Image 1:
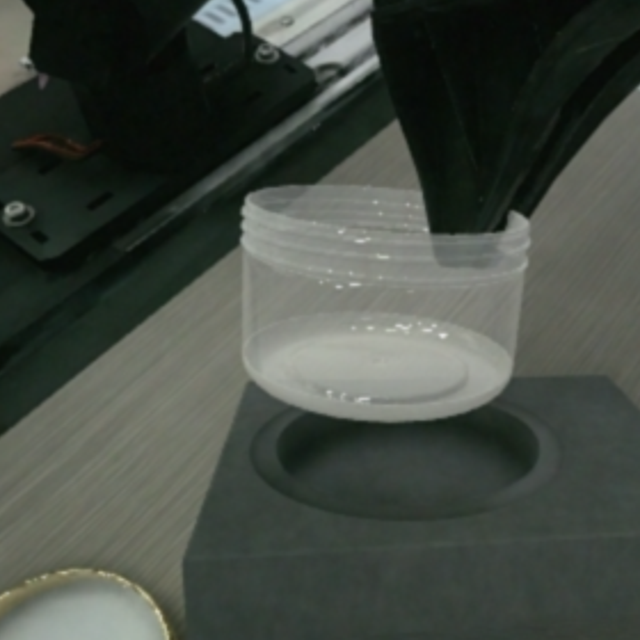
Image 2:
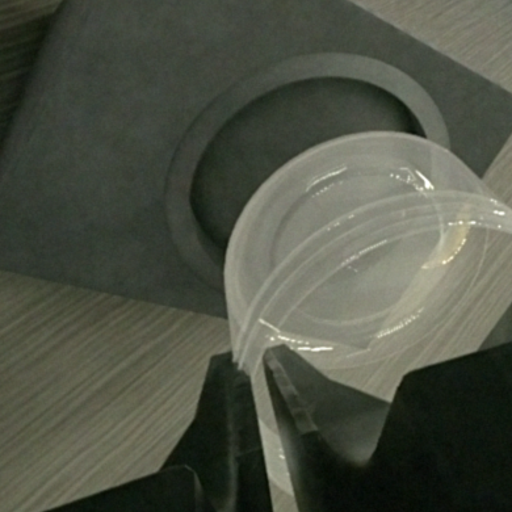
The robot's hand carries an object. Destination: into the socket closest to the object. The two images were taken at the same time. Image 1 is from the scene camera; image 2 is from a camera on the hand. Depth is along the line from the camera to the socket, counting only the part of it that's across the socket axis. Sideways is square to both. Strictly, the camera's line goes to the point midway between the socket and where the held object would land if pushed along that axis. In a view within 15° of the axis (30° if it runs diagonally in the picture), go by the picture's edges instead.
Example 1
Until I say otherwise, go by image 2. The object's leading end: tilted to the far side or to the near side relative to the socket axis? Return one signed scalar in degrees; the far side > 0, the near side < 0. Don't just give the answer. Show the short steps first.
If it were straight, the object would be seen about 42° from end-on
It's seen about 39° from end-on
Its rear end leans 42 - 39 = 3° to the near side, so its leading end points to the far side
Answer: 3
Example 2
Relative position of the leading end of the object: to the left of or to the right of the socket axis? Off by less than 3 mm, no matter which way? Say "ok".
Right
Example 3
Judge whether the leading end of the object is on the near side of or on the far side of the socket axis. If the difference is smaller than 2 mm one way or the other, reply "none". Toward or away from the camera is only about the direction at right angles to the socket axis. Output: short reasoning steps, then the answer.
Image 2: leading end at [358, 245], socket at [318, 192]
Image 1: leading end at [380, 373], socket at [410, 439]
Let g be the gap along the axis, d the offset away from image 2's camera, and s the offset to the right in image 2
s ≈ 4.1 mm
In image 2 it looks 20.2 mm out along the axis: 0.59 g + 0.81 d - 0.01 s = 20.2
In image 1 it looks 20.4 mm out along the axis: 0.91 g + 0.22 d - 0.36 s = 20.4
Solving: g = 21.8 mm, d = 9.1 mm
Answer: Far side
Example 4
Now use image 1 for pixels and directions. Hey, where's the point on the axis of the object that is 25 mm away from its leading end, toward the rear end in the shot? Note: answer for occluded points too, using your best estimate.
[385, 295]
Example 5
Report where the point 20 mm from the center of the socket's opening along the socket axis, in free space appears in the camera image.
[411, 380]
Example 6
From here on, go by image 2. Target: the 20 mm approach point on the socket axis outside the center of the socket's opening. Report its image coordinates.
[335, 227]
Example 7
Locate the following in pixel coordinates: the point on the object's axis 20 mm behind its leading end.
[379, 287]
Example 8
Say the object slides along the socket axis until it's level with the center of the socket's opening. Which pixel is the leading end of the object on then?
[338, 206]
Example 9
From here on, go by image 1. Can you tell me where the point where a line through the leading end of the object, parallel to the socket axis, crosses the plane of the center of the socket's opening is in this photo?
[379, 437]
